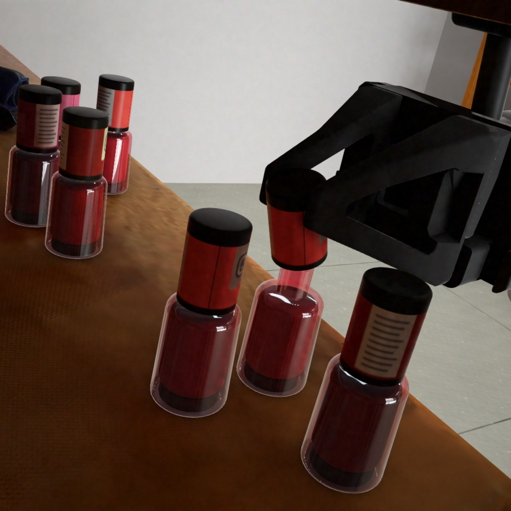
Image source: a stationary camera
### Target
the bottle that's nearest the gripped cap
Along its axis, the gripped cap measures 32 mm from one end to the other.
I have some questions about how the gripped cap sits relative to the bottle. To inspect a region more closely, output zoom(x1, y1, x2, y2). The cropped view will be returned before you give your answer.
zoom(220, 140, 390, 310)
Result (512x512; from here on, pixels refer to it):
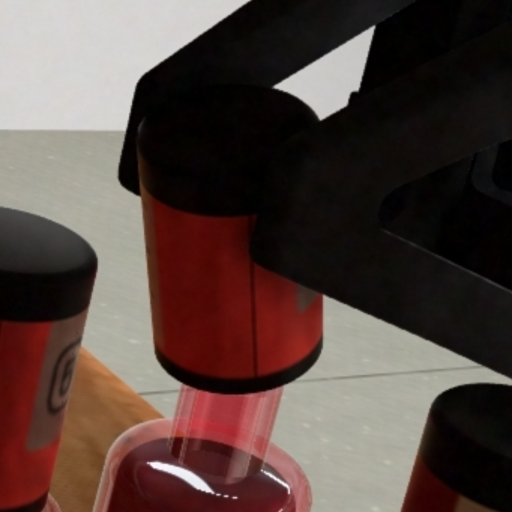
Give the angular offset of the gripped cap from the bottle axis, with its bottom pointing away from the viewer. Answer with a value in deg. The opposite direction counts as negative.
16
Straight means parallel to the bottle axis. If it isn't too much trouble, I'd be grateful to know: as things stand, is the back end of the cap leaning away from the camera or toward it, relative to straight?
Toward
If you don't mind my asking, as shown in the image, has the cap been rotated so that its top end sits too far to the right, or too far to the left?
Its top end sits 13° too far to the left.
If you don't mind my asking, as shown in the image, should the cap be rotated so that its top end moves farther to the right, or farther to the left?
Its top end should move 13° farther to the right.
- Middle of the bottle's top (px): (235, 374)
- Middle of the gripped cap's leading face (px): (238, 341)
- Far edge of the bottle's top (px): (239, 355)
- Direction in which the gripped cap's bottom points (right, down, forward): [0.08, 0.79, 0.60]
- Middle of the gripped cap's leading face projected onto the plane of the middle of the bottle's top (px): (230, 372)
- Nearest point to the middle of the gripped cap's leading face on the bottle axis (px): (242, 342)
